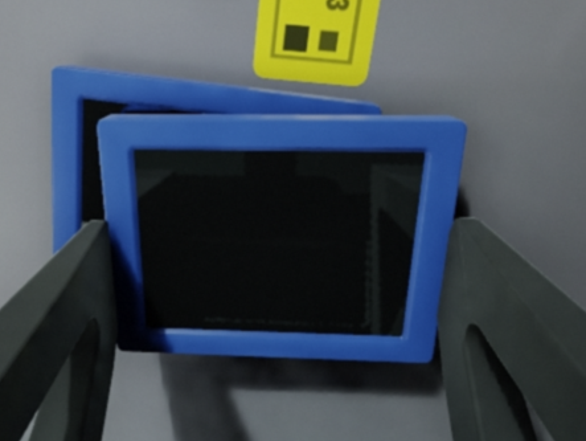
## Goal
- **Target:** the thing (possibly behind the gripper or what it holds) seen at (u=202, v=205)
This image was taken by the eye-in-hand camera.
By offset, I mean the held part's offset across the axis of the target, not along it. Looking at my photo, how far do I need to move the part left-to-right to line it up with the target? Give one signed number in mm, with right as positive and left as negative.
-13.0 mm

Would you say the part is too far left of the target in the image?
No

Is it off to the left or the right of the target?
right

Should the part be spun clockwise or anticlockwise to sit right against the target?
clockwise

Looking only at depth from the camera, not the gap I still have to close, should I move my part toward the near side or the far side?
Toward the near side.

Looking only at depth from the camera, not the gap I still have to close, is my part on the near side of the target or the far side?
It's on the far side.
